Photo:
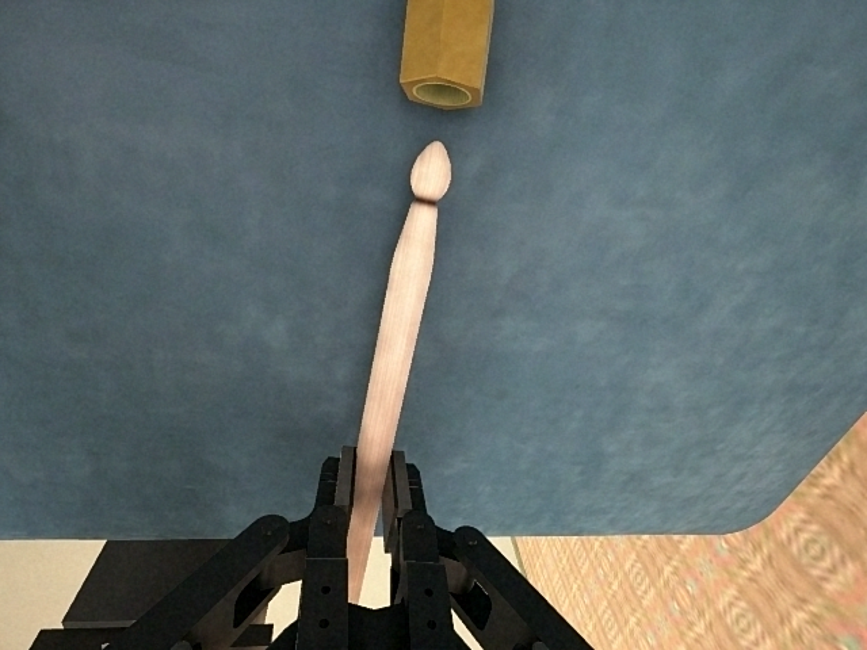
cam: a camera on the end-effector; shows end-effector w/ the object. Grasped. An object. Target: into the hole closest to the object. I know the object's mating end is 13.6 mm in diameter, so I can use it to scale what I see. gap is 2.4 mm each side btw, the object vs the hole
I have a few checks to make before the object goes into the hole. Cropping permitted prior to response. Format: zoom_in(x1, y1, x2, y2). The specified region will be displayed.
zoom_in(260, 0, 610, 350)
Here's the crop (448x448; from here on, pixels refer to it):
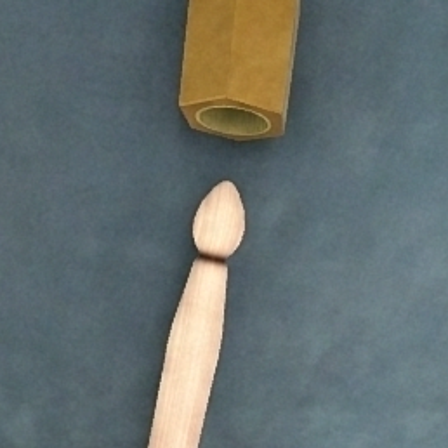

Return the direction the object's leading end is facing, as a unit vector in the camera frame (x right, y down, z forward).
[0.21, -0.92, -0.33]

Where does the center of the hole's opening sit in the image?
(233, 121)

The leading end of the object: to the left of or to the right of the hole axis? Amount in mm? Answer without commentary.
right, 0.5 mm

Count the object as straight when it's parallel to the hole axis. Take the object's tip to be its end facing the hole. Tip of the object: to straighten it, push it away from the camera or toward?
Away

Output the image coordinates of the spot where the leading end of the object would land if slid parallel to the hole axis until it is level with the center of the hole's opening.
(236, 111)

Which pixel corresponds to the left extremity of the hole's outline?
(198, 116)

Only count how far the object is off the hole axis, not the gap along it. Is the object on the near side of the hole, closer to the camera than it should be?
Yes

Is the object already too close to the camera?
Yes

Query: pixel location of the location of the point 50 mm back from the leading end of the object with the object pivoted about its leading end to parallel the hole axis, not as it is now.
(206, 371)

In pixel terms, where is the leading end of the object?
(228, 180)

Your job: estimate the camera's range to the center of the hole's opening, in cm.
16.6 cm

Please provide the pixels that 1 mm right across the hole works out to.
3.7

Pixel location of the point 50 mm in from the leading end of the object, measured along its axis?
(191, 363)

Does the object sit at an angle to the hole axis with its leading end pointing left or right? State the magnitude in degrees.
right, 5.0 degrees

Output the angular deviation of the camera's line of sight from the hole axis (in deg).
71.2 degrees

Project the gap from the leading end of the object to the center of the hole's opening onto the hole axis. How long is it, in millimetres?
16.9 mm

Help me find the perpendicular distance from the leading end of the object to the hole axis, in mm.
7.6 mm

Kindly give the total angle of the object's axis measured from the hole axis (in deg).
10.9 degrees
